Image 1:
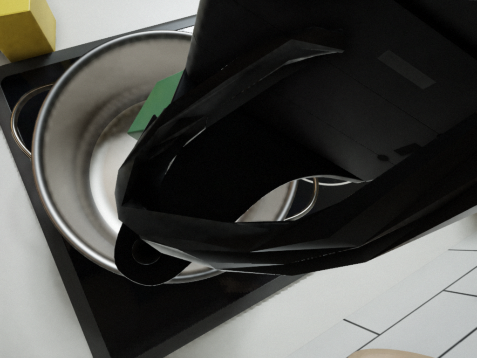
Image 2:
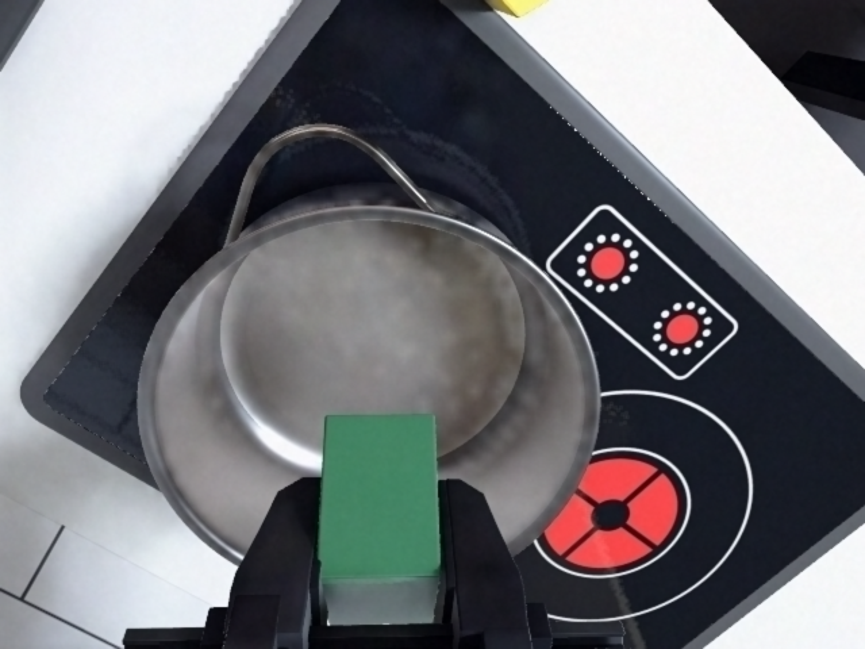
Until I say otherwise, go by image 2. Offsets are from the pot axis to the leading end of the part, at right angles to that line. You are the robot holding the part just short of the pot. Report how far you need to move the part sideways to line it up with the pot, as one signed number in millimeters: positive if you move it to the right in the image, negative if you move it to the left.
-1.8 mm

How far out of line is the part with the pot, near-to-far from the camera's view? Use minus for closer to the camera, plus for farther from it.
-0.7 mm

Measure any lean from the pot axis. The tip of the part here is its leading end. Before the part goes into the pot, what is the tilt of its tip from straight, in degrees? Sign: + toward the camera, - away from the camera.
+30°
